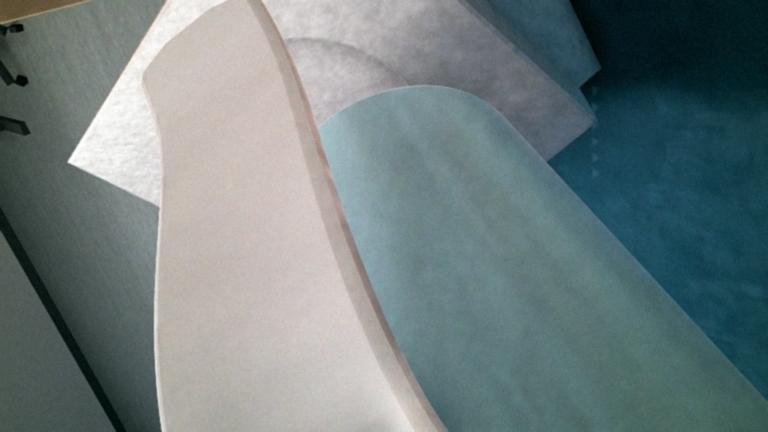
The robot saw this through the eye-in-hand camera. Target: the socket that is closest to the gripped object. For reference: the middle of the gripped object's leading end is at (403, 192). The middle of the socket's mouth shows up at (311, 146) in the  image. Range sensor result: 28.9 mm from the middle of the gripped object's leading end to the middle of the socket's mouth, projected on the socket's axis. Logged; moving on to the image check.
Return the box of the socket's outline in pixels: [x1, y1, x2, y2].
[192, 38, 427, 229]
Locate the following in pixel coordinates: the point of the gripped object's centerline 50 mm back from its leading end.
(462, 339)
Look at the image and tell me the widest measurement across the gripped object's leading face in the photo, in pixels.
244 px
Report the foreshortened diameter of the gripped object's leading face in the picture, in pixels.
184 px
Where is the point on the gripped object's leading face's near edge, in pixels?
(407, 83)
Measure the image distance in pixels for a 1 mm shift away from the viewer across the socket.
2.6
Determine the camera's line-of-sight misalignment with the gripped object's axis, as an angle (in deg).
41°
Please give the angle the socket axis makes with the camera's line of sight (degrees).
36°
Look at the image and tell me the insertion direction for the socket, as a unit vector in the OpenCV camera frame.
[-0.05, -0.68, 0.73]
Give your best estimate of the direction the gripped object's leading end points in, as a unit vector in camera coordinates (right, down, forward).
[-0.22, -0.64, 0.74]
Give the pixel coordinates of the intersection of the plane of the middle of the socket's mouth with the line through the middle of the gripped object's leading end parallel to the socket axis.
(396, 131)
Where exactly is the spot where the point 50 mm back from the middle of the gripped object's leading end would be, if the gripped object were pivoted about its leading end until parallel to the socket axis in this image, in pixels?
(422, 348)
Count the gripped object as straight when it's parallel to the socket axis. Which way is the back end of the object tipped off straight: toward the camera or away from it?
The back end is tipped toward the camera.
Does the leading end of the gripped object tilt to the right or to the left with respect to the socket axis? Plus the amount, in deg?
Left, 10°
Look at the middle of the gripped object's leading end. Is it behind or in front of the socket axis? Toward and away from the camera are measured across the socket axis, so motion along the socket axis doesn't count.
In front
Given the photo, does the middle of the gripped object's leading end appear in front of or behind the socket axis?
In front
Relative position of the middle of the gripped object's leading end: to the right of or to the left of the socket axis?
Right
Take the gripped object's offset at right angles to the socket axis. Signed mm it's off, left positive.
-26.0 mm
